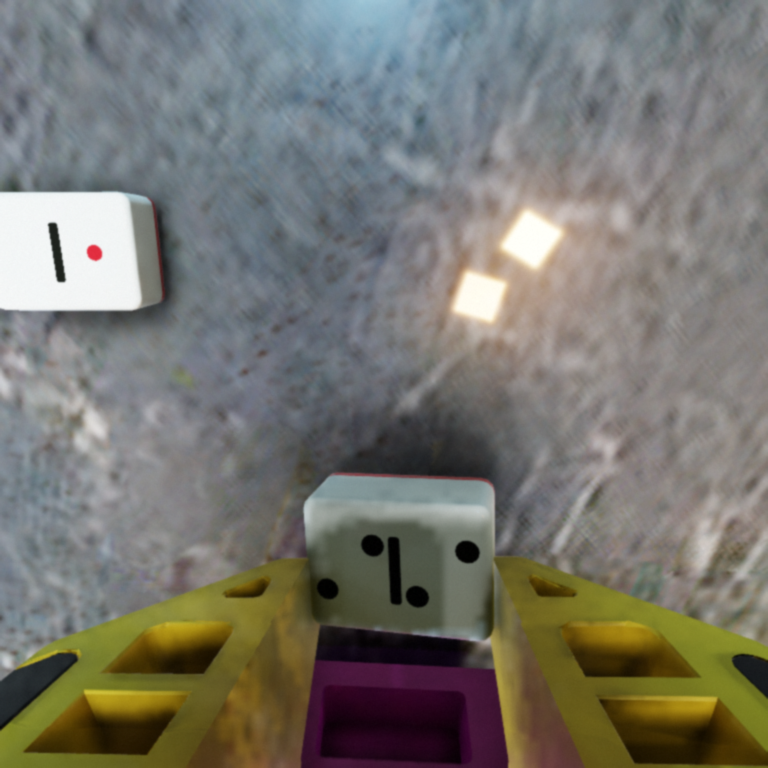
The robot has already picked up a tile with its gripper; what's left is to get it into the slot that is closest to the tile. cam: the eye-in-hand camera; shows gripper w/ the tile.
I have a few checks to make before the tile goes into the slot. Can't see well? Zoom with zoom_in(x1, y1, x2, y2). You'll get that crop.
zoom_in(120, 348, 540, 768)
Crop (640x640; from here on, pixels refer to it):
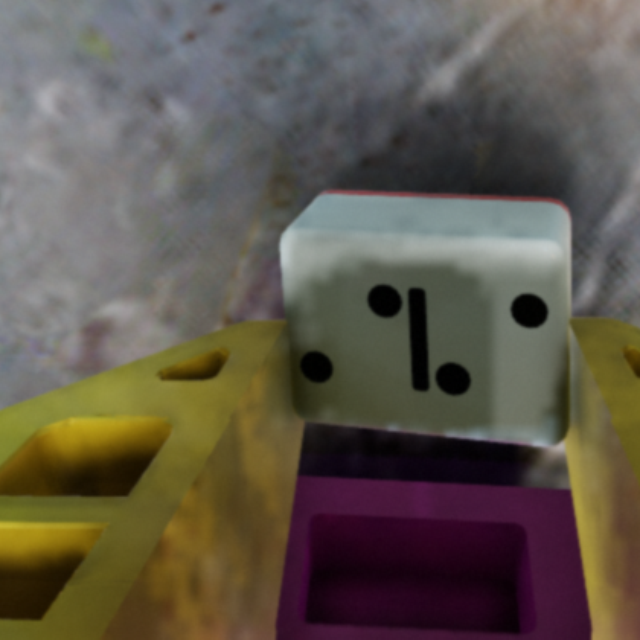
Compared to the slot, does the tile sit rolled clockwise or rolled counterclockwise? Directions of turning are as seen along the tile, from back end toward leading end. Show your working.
Across its leading end, its midline runs from [310, 389] to [569, 414]
Matched to the slot, that would run from [304, 404] to [567, 398]
So it's rolled about 12° clockwise
Answer: clockwise
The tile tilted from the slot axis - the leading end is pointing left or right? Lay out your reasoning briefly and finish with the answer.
Leading end at [435, 401]
20 mm back along its center line: [428, 227]
If it were straight, that would be at [448, 260]
The difference has a component of 23.5 px left
At about 9.88 px/mm, that's 23.5 / 9.88 = 2.4 mm
Its back end leans asin(2.4 / 20) = 7° that way, so its leading end points right
Answer: right
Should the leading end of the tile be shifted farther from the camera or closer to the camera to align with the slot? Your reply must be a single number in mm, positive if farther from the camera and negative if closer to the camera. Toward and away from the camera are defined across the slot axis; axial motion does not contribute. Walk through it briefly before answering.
Leading end at [435, 401], slot at [417, 570]
Gap along the axis ≈ 34.1 mm
Pushed straight in, it lands at [418, 584]
Its miss has a component of 14.1 px closer to the camera
Scale that way ≈ 7.93 px/mm
Offset = 14.1 / 7.93 = 1.8 mm
Answer: 1.8
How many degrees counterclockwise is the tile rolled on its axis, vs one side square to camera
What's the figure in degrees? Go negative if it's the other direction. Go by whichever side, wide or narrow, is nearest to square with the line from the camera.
-12
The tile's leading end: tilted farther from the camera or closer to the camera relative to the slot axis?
closer
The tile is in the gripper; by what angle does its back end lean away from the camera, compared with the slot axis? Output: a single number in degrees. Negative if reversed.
17
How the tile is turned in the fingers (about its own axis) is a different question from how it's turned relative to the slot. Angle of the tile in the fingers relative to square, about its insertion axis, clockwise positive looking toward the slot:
+9°
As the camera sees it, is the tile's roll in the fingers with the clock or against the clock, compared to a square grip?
with the clock
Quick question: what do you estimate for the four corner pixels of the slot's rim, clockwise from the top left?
[310, 512], [525, 523], [538, 634], [296, 622]
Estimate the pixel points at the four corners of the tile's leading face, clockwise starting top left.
[328, 358], [570, 379], [567, 455], [289, 425]
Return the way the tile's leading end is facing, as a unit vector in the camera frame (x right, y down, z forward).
[0.04, 0.98, 0.17]
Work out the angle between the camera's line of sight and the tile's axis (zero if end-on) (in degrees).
57
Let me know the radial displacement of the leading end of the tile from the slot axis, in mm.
1.8
